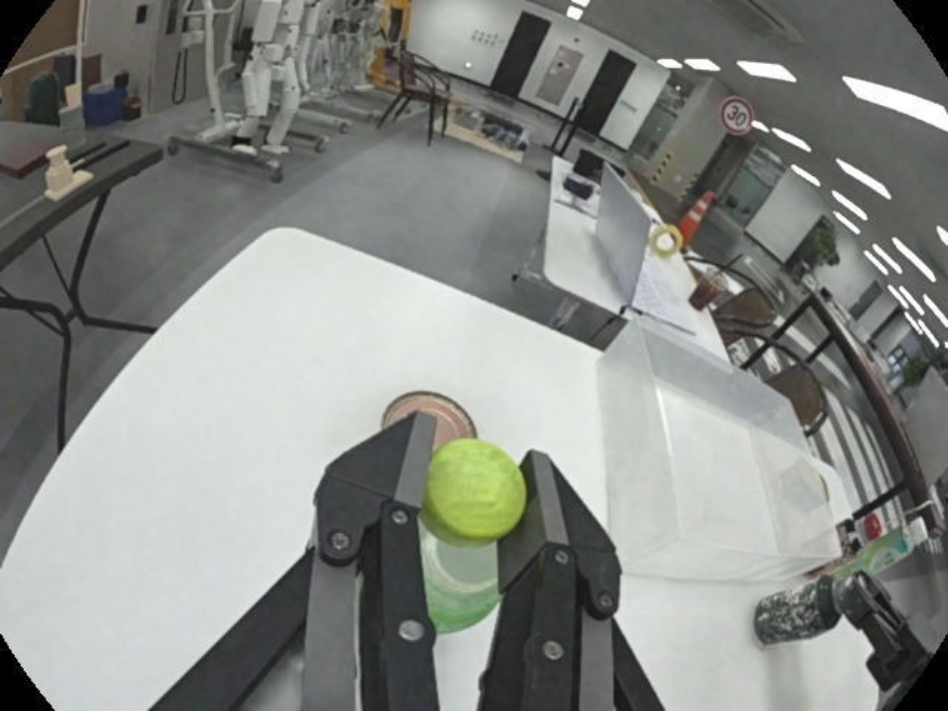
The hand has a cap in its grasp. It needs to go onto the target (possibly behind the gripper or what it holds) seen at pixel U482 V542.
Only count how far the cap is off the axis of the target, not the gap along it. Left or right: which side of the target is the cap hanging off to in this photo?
left
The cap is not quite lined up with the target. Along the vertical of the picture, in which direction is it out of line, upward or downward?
Upward
